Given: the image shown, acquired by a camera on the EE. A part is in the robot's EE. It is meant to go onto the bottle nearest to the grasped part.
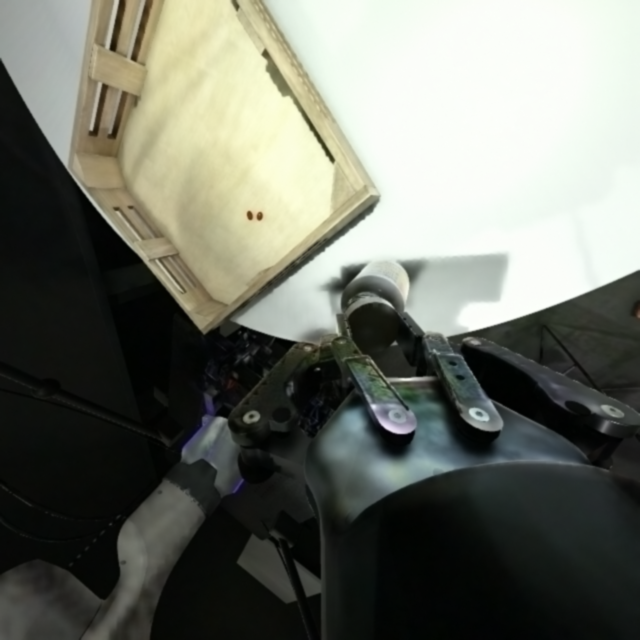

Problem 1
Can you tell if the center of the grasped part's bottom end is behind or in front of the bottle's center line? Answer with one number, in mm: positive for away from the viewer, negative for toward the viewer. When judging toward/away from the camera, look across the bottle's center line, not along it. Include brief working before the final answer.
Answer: Leading end at (369, 322), bottle at (363, 319)
Gap along the axis ≈ 10.5 mm
Pushed straight on, it lands at (372, 316)
Its miss has a component of 6.4 px toward the viewer
Scale that way ≈ 1.13 px/mm
Offset = 6.4 / 1.13 = 5.7 mm
Final answer: -5.7

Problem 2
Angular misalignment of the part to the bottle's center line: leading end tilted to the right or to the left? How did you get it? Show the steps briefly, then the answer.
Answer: Leading end at (369, 322)
10 mm back along its center line: (372, 328)
If it were straight, that would be at (366, 328)
The difference has a component of 5.2 px to the right
At about 1.45 px/mm, that's 5.2 / 1.45 = 3.6 mm
Its rear end leans asin(3.6 / 10) = 21° that way, so its leading end points to the left
Final answer: left

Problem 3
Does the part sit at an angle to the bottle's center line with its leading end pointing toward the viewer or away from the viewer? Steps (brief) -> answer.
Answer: Leading end at (369, 322)
10 mm back along its center line: (372, 328)
If it were straight, that would be at (366, 328)
The difference has a component of 2.2 px toward the viewer
At about 1.23 px/mm, that's 2.2 / 1.23 = 1.8 mm
Its rear end leans asin(1.8 / 10) = 10° that way, so its leading end points away from the viewer
Final answer: away

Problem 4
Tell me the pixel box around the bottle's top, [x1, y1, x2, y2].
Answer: [343, 299, 386, 338]

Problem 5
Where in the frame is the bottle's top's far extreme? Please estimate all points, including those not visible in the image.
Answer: (355, 335)

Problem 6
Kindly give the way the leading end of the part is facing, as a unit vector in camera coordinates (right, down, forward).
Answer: [-0.01, -0.41, 0.91]

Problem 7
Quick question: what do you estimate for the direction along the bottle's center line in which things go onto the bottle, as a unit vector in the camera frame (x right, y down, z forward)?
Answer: [0.39, -0.43, 0.82]

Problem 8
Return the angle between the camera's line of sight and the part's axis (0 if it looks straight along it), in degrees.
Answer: 28 degrees
